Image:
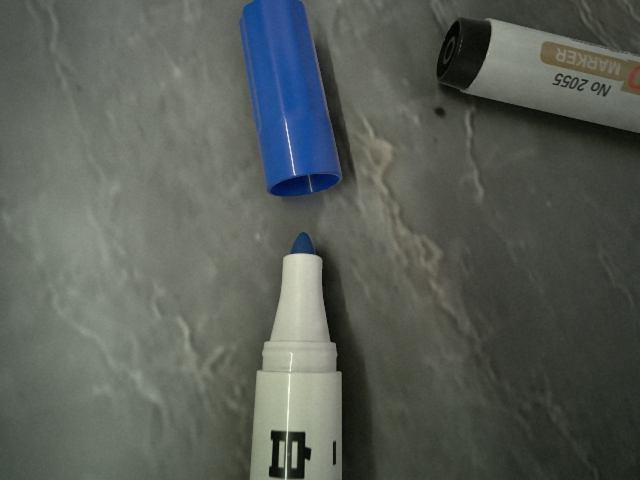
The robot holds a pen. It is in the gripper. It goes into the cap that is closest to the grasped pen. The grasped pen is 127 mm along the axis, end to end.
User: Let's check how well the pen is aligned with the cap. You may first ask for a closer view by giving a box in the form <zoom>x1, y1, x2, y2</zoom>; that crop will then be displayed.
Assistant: <zoom>140, 70, 450, 380</zoom>
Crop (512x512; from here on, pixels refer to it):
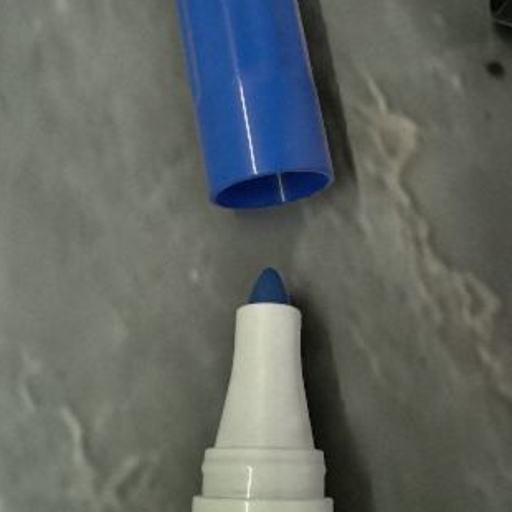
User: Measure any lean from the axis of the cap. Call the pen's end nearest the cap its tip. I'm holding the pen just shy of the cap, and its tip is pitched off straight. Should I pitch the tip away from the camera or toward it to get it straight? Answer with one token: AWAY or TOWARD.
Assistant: TOWARD
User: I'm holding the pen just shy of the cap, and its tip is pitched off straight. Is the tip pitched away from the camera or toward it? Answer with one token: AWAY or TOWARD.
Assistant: AWAY
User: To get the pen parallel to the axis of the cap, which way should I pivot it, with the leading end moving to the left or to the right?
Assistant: Left
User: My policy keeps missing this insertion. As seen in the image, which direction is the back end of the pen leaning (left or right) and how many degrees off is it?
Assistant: Left, 11 degrees
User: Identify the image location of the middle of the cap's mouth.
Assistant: (272, 191)
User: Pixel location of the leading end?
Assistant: (270, 268)
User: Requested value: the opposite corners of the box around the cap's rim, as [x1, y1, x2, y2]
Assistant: [218, 172, 326, 207]
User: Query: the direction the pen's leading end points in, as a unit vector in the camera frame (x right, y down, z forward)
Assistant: [0.02, -0.95, 0.30]
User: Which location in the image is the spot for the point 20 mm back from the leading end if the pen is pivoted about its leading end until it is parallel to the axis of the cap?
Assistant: (303, 452)
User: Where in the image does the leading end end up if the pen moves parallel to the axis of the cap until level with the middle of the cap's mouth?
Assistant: (256, 193)
